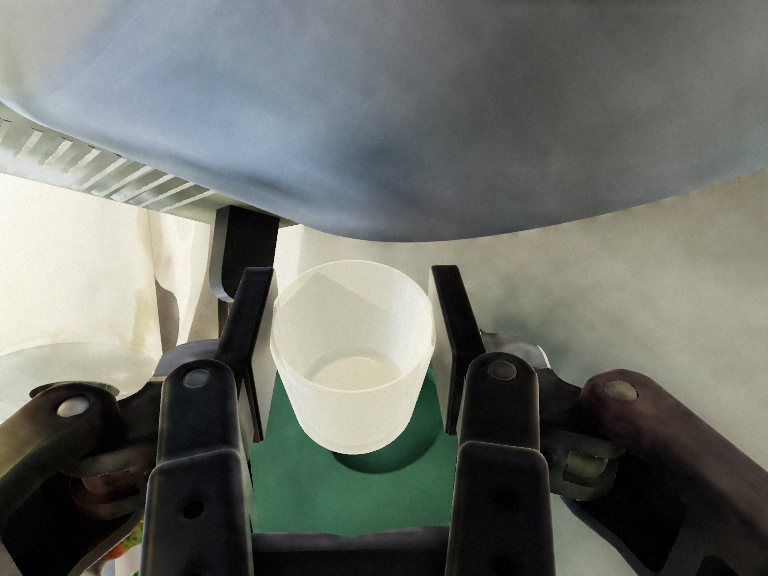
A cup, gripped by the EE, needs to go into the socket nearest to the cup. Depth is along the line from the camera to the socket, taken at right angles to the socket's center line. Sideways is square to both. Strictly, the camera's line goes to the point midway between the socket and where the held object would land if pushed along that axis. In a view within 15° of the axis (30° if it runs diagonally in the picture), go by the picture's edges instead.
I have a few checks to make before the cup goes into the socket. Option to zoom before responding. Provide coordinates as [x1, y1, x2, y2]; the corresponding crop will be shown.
[200, 260, 480, 540]
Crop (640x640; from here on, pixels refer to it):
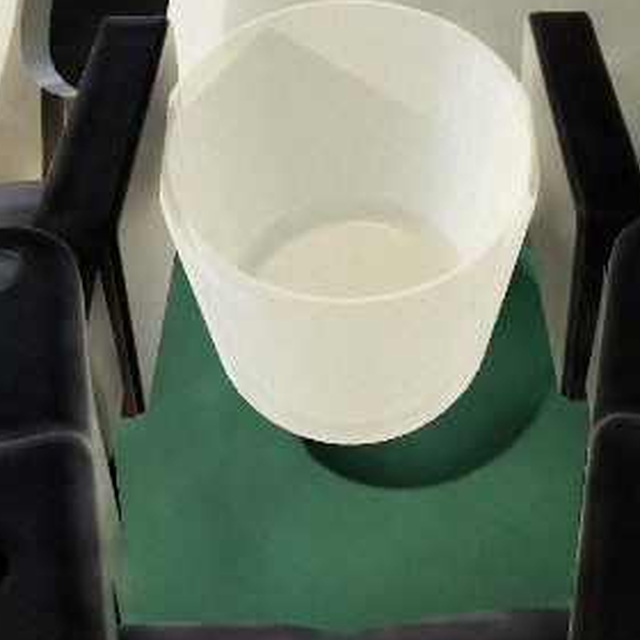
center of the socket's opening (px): (412, 339)
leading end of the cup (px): (353, 322)
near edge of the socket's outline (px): (484, 465)
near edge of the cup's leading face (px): (411, 436)
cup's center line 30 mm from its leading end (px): (350, 185)
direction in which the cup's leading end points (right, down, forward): [-0.03, 0.64, 0.77]
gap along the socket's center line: 7.2 mm
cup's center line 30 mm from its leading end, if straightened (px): (279, 198)
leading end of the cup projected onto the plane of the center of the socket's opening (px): (367, 346)
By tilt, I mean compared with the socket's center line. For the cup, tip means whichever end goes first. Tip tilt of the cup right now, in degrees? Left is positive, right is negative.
+14°
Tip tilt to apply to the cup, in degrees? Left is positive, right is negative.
-14°
